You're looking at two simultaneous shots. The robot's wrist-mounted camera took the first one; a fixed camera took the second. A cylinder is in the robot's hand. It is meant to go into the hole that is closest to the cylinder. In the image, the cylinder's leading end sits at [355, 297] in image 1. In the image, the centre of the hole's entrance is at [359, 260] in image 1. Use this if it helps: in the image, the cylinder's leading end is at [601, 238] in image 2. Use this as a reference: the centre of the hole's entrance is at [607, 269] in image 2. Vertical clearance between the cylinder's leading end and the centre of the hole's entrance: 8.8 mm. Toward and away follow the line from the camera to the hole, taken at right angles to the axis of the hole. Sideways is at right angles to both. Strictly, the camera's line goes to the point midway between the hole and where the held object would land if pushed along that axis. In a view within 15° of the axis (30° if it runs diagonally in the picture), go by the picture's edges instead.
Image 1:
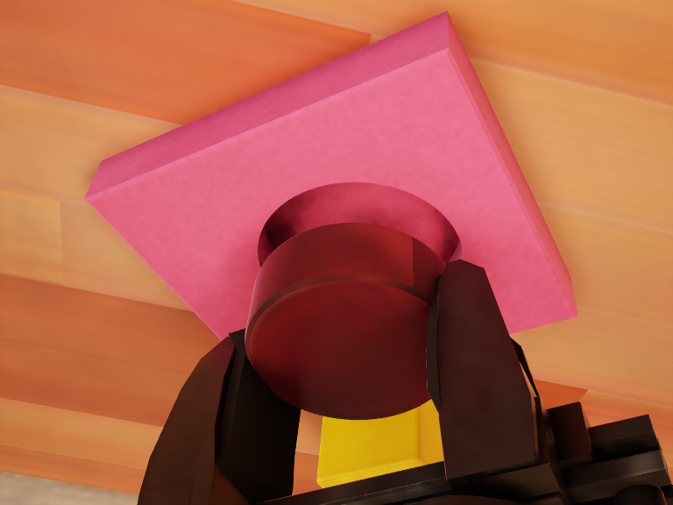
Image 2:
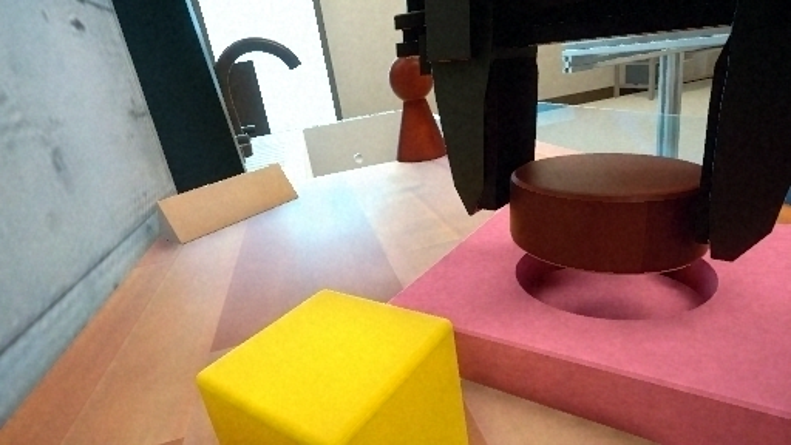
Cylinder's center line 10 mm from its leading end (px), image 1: [353, 332]
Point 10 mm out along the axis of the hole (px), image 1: [356, 295]
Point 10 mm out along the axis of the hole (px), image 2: [608, 232]
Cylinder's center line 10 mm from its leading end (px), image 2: [604, 198]
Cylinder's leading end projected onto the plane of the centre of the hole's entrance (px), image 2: [601, 271]
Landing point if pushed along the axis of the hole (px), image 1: [357, 266]
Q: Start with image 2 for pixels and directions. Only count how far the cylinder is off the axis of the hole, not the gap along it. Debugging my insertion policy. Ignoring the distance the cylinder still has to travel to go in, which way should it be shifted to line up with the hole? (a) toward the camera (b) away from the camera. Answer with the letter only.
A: b
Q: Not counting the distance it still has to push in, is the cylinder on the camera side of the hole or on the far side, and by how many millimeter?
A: On the camera side, 1 mm.
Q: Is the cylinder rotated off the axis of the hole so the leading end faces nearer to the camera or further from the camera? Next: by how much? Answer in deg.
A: 2 degrees nearer
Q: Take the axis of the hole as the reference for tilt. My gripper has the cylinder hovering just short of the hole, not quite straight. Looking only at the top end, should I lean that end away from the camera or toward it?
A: Toward the camera.
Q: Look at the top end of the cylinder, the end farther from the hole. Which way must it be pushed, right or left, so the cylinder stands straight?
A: Left
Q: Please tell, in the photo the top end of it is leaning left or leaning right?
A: right
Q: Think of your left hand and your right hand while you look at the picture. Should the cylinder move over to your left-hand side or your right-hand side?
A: It should move over to the right-hand side.
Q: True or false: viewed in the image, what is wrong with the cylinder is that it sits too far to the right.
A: False
